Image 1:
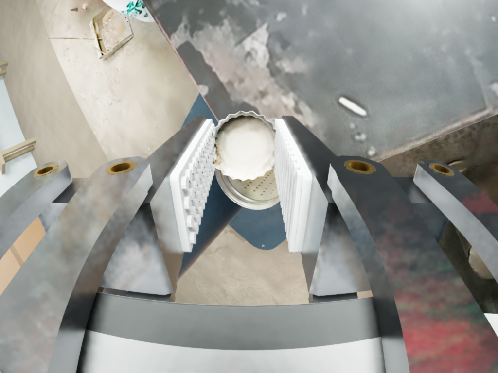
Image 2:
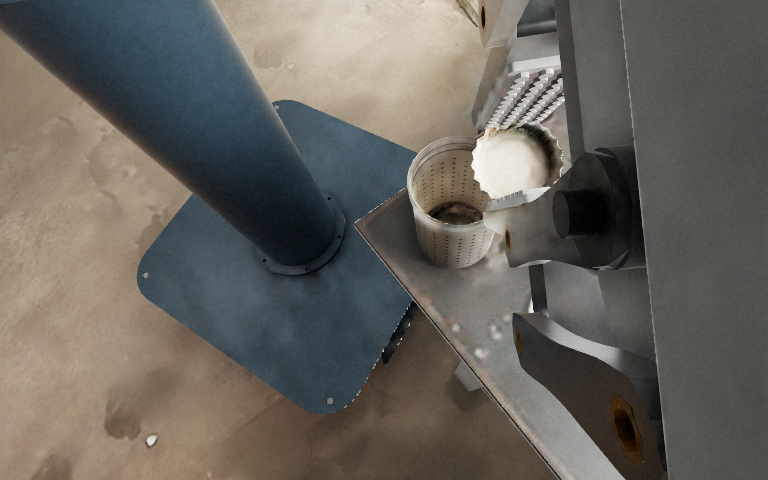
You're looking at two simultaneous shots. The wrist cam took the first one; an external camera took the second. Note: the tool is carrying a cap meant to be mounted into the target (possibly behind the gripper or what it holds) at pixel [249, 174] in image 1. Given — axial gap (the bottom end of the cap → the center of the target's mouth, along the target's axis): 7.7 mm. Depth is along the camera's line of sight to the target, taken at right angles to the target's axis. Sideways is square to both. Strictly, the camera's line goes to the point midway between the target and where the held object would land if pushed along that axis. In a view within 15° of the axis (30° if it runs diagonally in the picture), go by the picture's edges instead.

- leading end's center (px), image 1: x=244, y=142
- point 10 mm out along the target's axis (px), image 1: x=240, y=183
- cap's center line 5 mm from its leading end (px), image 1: x=244, y=147
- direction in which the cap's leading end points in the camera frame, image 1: [0.00, -0.49, 0.87]
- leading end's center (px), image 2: x=513, y=164
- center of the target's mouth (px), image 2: x=458, y=178
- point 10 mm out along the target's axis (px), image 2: x=460, y=164
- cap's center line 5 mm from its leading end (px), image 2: x=516, y=162
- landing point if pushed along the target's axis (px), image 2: x=509, y=175
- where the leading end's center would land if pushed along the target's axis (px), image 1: x=252, y=138
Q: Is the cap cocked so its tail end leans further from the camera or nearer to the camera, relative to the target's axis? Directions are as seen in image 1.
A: nearer
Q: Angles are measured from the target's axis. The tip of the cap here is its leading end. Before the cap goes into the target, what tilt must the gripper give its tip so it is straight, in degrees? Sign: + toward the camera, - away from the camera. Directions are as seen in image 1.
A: +17°
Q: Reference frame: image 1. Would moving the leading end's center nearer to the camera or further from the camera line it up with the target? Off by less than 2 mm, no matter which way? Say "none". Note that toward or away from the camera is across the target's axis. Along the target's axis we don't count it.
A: further
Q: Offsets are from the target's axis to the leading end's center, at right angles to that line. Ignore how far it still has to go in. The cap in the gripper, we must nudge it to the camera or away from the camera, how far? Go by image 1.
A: Away from the camera, 13.3 mm.
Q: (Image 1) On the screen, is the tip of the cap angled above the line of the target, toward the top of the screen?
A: Yes
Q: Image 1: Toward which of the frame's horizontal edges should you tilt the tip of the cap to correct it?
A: Toward the bottom edge
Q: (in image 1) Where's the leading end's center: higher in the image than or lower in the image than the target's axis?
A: higher
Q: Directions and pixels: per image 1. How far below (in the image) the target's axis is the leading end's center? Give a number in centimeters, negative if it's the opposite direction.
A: -1.21
